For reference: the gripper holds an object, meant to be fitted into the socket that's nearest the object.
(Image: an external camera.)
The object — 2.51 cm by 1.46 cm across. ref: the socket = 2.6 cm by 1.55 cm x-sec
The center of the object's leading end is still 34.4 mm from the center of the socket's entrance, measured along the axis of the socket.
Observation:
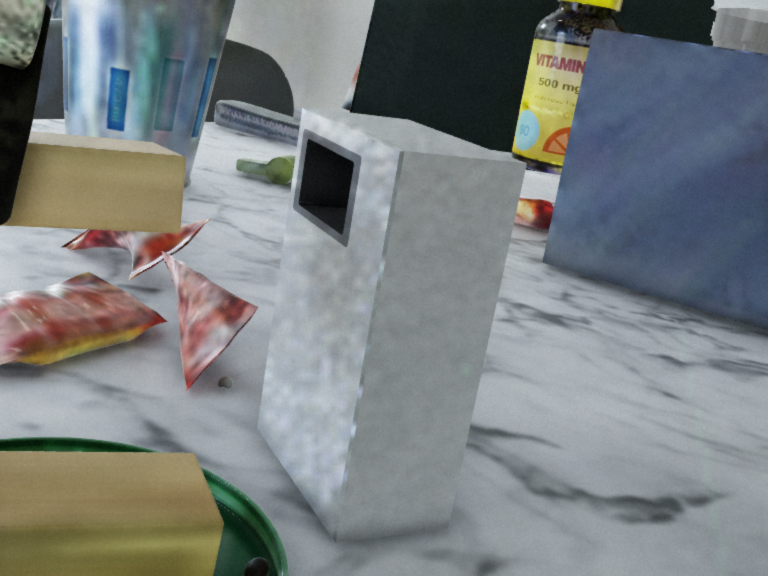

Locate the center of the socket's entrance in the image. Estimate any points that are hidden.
[324, 184]

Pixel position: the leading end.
[167, 185]

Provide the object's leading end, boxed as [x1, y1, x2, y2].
[149, 142, 187, 234]

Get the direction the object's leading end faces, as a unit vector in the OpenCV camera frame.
[0.88, 0.01, 0.48]

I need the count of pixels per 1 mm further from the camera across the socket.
1.9

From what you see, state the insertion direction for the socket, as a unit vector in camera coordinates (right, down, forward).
[0.88, 0.02, 0.47]

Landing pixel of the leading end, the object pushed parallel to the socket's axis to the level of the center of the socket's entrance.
[325, 196]

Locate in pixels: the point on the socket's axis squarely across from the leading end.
[166, 172]

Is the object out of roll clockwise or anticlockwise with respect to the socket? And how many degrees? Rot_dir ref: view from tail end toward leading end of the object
5° anticlockwise

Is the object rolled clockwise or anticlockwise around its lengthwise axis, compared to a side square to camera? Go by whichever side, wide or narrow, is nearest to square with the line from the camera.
clockwise

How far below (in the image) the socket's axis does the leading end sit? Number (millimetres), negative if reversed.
3

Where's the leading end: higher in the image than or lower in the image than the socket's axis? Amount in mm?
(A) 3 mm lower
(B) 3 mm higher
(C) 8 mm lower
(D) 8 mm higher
A

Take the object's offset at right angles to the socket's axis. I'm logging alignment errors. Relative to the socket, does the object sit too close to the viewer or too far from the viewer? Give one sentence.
It sits too close to the viewer.
